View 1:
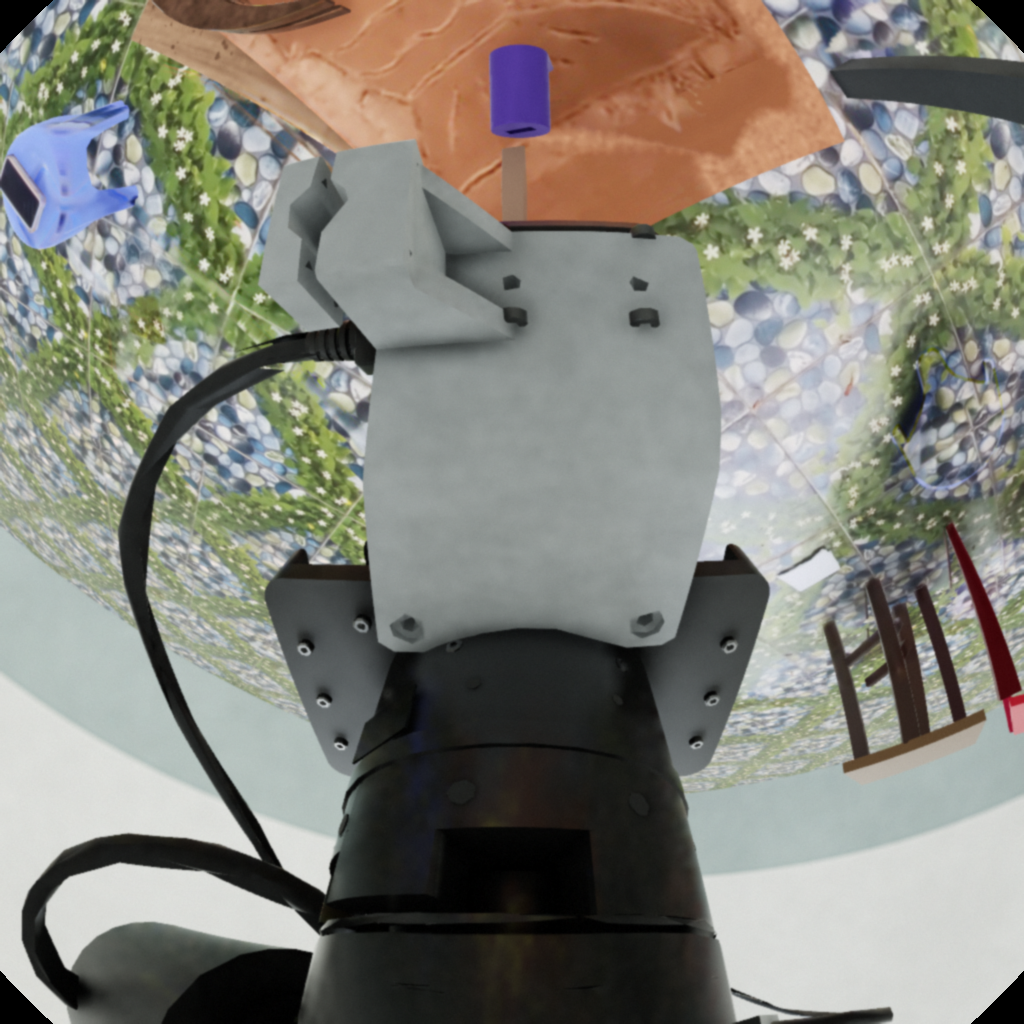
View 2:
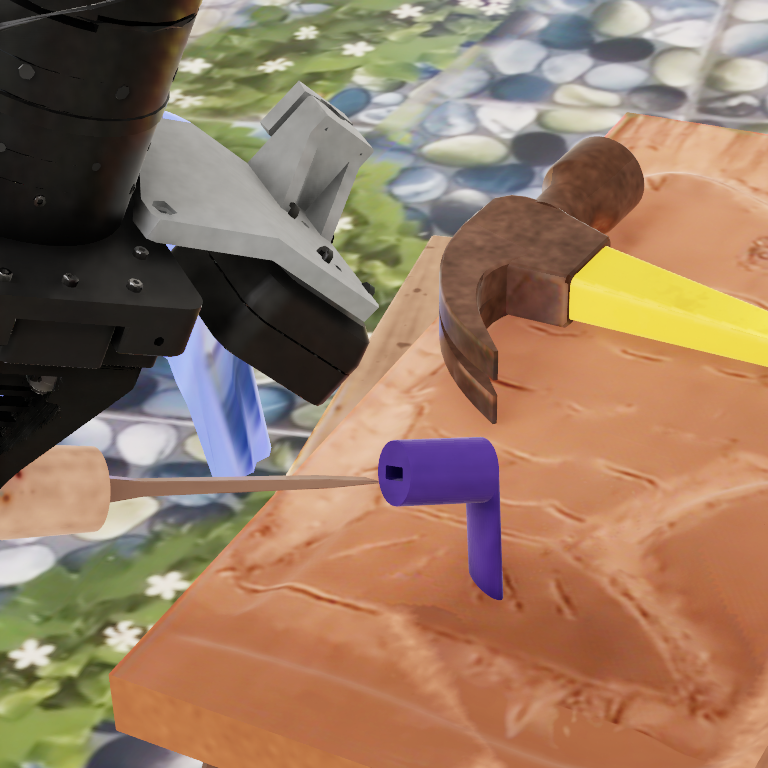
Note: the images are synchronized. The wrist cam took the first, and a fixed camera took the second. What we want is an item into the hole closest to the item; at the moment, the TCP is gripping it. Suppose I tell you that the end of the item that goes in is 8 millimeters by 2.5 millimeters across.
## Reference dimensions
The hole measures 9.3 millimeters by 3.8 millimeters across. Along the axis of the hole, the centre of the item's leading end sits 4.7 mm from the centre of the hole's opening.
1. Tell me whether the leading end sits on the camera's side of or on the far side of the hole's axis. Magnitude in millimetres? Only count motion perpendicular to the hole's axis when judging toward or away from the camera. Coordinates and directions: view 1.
Far side, 3.8 mm
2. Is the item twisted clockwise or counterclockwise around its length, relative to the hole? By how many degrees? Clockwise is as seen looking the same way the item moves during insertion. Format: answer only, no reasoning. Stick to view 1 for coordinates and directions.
Clockwise, 4°
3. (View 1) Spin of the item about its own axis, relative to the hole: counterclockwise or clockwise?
Clockwise
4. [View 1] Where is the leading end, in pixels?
(513, 147)
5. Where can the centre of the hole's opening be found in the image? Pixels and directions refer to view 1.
(520, 130)
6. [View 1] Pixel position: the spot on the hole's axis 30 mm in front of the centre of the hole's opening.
(522, 219)
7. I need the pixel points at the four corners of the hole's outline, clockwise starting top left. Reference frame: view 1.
(504, 131), (530, 126), (537, 129), (511, 134)
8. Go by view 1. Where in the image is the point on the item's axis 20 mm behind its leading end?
(514, 205)
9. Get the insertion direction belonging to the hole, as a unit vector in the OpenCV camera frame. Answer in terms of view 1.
[-0.02, -0.87, -0.49]
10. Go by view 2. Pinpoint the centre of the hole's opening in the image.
(394, 473)
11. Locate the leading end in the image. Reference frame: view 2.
(371, 480)
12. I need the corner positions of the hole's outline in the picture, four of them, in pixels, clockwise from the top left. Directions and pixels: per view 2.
(385, 465), (402, 467), (402, 481), (385, 478)
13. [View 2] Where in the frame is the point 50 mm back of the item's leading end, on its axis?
(205, 485)
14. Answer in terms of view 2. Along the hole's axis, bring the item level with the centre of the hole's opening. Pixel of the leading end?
(386, 479)
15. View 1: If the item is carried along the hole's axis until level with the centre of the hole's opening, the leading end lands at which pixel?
(513, 134)
